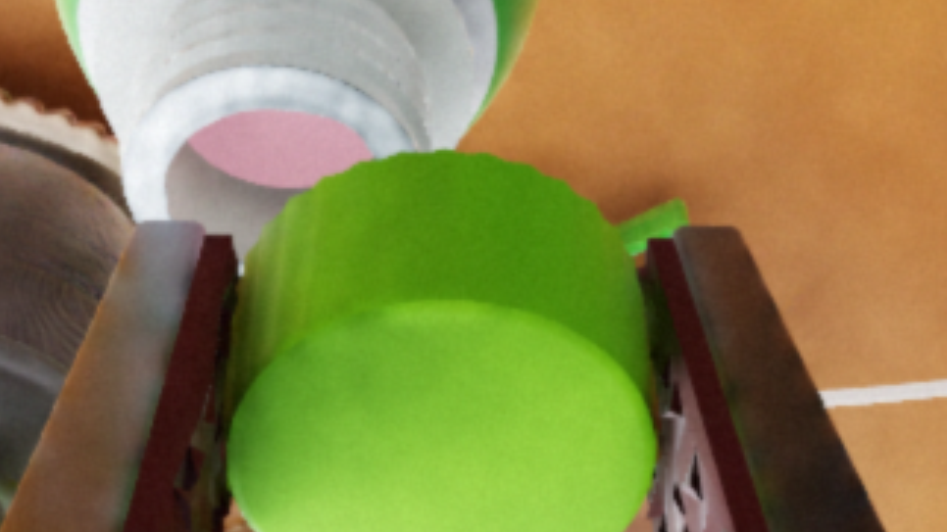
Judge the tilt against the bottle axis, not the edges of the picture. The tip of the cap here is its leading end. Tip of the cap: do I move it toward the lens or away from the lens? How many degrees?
Toward the lens, 4.8°

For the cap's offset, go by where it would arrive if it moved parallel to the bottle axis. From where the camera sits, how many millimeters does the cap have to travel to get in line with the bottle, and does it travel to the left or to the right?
13.7 mm, to the left
